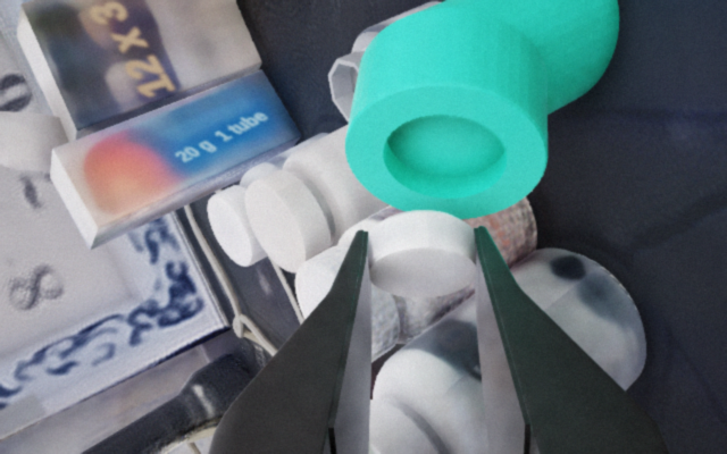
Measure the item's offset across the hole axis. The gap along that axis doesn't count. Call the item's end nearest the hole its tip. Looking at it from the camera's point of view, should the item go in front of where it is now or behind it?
front

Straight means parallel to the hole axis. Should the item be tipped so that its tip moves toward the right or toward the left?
Its tip should move toward the right.

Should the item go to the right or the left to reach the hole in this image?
The right

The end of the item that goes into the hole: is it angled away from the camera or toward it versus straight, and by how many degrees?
Toward the camera, 6°

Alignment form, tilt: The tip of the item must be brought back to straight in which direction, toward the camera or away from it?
The tip must be brought back 6° away from the camera.

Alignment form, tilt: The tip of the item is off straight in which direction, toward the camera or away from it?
The tip is off straight by 6° toward the camera.
